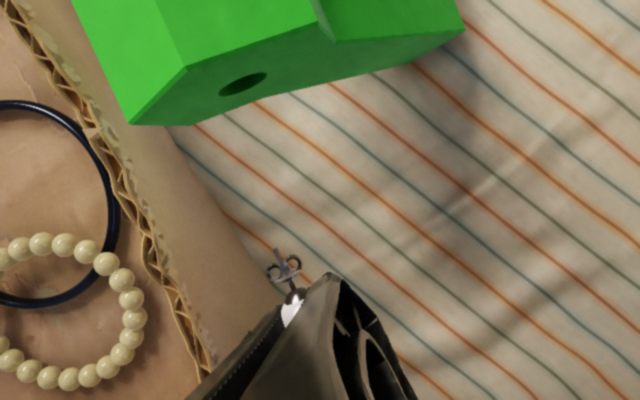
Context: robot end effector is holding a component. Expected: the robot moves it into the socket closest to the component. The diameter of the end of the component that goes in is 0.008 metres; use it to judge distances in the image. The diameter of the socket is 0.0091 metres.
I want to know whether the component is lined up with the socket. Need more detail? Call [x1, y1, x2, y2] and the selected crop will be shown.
[70, 10, 410, 350]
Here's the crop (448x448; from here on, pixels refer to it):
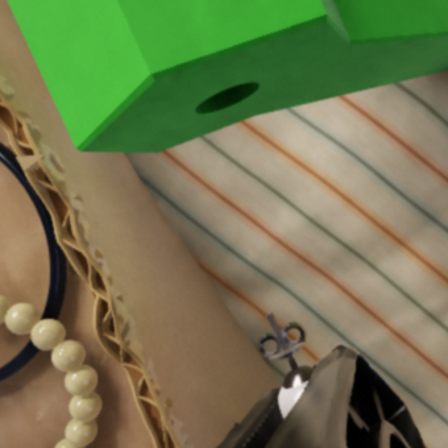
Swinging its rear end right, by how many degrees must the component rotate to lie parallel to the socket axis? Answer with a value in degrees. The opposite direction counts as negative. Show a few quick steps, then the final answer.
Leading end at (268, 312)
10 mm back along its center line: (302, 383)
If it were straight, that would be at (301, 385)
The difference has a component of 1.3 px right
At about 8.08 px/mm, that's 1.3 / 8.08 = 0.2 mm
Its rear end leans asin(0.2 / 10) = 1° that way, so its leading end points left
Answer: -1
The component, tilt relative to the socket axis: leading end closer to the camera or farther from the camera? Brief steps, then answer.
If it were straight, the component would be seen about 96° from end-on
It's seen about 100° from end-on
Its rear end leans 100 - 96 = 4° farther from the camera, so its leading end points closer to the camera
Answer: closer
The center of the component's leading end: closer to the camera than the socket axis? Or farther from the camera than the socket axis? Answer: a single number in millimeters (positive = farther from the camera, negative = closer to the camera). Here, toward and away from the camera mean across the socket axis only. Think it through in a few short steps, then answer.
Leading end at (268, 312), socket at (227, 98)
Gap along the axis ≈ 27.0 mm
Pushed straight in, it lands at (176, 109)
Its miss has a component of 9.2 px closer to the camera
Scale that way ≈ 1.99 px/mm
Offset = 9.2 / 1.99 = 4.6 mm
Answer: -4.6
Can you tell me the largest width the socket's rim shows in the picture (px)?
69 px
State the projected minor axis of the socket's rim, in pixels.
17 px
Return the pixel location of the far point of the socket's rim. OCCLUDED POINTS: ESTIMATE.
(229, 106)
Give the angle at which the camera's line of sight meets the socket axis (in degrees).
77 degrees
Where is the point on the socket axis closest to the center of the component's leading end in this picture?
(312, 288)
